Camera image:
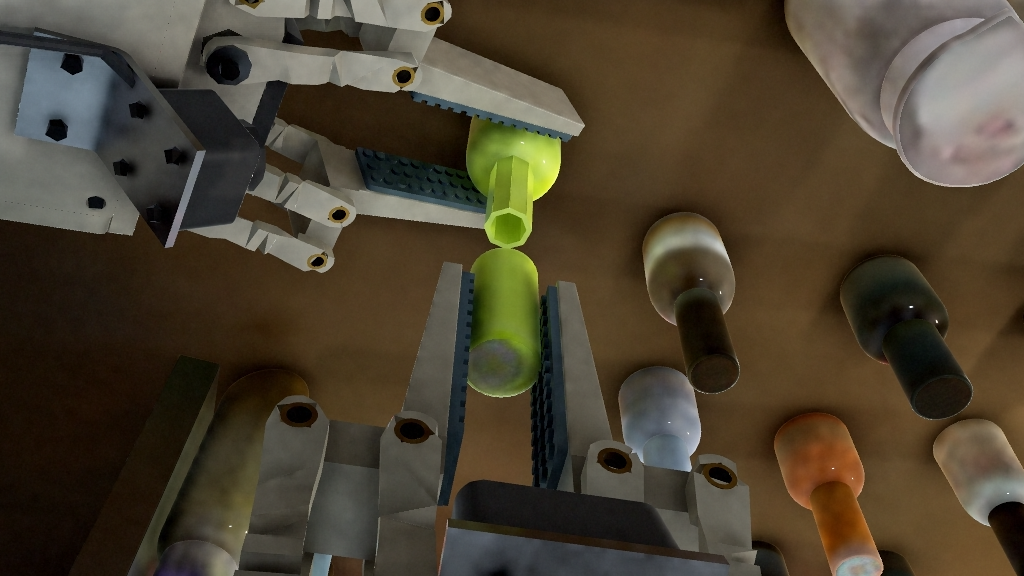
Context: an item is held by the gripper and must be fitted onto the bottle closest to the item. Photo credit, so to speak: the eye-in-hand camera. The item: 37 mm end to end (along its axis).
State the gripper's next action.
Shift the item 1.8 mm further from the camera. Then slide it straight on.
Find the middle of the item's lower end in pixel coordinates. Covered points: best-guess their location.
(503, 275)
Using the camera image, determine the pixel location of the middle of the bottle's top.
(507, 228)
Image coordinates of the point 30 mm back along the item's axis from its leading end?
(501, 348)
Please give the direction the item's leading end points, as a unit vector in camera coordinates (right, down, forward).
[0.01, -0.54, 0.84]
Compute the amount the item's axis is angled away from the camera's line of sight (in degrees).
32°
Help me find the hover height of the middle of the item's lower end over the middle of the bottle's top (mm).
26.5 mm
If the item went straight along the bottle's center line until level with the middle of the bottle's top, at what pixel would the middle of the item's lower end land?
(507, 222)
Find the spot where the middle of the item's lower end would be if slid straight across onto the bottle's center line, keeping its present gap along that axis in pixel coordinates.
(504, 281)
